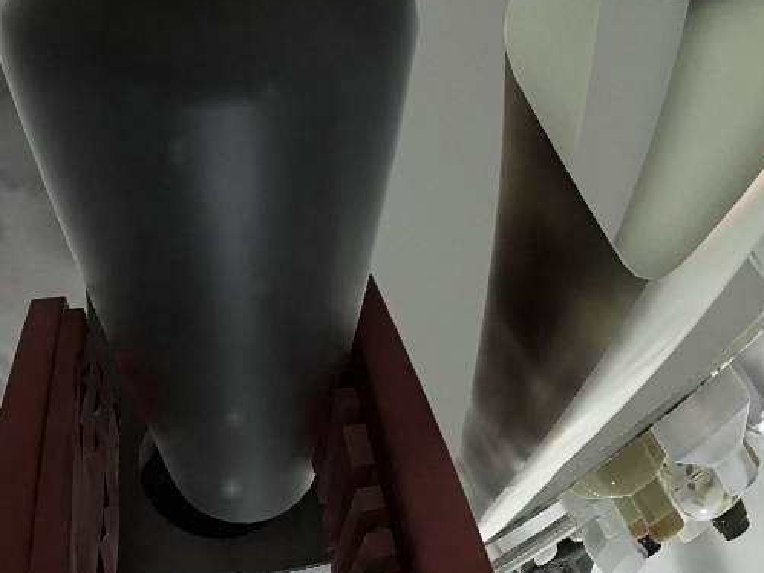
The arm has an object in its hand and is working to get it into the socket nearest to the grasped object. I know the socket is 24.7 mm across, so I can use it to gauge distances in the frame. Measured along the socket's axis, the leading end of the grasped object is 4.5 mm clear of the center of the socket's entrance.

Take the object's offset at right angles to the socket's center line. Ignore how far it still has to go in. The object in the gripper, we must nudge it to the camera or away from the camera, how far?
To the camera, 1.4 mm.
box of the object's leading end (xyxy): [169, 385, 319, 524]
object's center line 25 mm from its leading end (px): x=238, y=378
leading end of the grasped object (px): x=244, y=452
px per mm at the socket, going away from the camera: 5.7
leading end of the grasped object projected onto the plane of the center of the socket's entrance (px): x=239, y=463
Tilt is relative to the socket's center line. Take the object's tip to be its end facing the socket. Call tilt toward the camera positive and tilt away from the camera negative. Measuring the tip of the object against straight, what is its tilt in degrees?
-7.9°
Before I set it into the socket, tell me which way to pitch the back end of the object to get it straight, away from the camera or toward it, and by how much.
Away from the camera by 7.9°
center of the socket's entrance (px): x=217, y=463
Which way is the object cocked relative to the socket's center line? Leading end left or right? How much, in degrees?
right, 9.2°
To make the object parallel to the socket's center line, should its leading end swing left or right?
left
